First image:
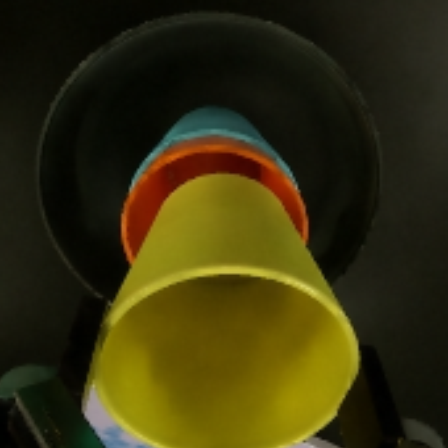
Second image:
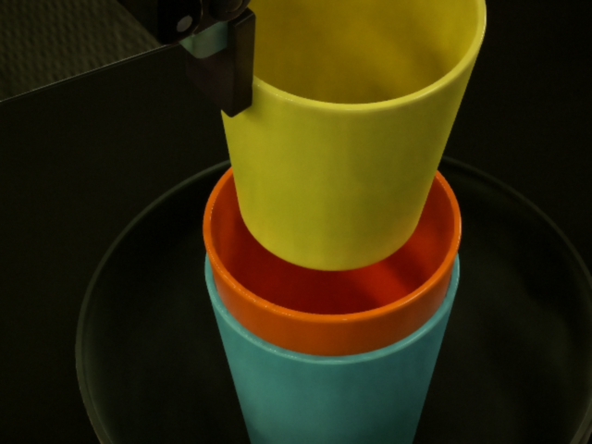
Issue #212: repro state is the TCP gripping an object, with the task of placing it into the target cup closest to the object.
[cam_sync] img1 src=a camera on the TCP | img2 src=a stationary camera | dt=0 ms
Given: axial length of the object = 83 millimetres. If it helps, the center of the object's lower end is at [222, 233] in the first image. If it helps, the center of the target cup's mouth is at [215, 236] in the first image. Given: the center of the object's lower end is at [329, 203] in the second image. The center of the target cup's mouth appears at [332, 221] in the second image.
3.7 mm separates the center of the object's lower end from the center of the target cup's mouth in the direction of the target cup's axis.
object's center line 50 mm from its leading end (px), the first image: [225, 307]
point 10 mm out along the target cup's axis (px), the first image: [216, 247]
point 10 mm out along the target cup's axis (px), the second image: [332, 199]
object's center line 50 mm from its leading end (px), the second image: [338, 89]
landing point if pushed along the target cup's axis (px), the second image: [329, 211]
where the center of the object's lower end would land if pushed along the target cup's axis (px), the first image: [222, 229]
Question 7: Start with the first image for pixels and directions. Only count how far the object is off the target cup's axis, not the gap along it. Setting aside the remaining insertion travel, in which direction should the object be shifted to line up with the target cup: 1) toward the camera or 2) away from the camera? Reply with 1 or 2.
2
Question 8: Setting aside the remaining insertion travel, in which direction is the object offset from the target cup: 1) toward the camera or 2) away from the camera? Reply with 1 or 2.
1
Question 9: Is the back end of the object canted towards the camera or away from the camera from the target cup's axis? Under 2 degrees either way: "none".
away
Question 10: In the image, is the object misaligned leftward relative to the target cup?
No
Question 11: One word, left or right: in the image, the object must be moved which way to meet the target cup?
left
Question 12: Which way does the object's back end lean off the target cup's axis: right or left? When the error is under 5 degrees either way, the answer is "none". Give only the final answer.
none
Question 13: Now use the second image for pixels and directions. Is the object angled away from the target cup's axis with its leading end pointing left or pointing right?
left
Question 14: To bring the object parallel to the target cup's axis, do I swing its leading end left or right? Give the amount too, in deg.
right, 3 degrees
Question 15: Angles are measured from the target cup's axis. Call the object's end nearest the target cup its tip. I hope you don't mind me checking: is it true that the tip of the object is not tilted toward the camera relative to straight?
Yes
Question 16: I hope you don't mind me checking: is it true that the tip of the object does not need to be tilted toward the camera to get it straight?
No
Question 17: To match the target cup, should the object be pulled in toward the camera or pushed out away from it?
Pulled in
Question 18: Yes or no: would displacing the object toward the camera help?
Yes
